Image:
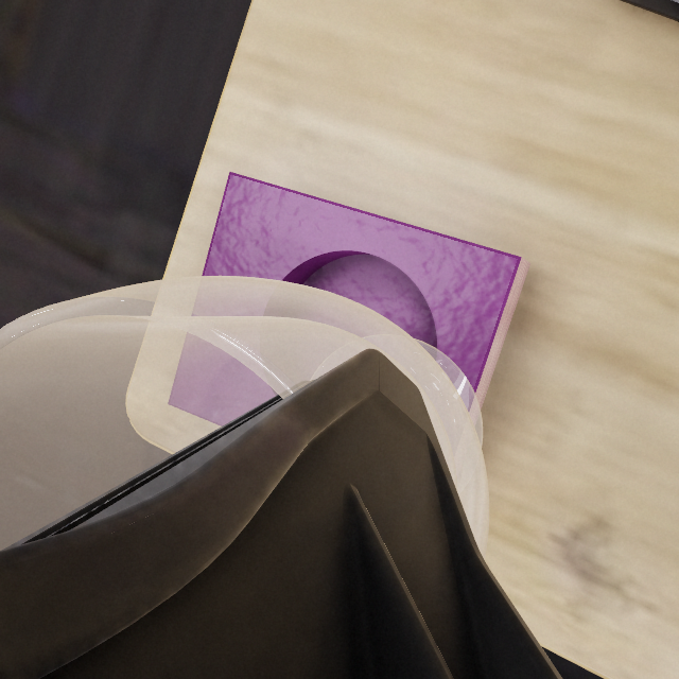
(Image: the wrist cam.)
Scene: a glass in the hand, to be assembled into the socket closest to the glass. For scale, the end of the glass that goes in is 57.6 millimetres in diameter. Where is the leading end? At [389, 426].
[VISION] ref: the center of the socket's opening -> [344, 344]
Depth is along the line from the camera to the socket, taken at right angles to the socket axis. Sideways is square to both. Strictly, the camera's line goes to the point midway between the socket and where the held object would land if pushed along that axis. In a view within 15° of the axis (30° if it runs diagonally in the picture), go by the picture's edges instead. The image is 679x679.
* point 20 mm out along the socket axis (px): [323, 349]
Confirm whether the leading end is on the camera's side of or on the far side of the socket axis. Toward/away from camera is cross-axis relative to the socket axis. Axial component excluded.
camera's side
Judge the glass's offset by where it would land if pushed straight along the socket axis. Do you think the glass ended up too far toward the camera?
Yes
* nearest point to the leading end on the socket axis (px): [339, 345]
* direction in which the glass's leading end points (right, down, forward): [0.34, -0.05, 0.94]
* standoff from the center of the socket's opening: 5.5 mm
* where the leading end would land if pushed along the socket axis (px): [394, 423]
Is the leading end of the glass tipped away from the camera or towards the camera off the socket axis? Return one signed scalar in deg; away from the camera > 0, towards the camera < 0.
-1
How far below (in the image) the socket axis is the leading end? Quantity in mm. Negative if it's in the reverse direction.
29.4
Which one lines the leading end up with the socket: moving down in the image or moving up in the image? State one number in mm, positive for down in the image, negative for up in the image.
-29.4
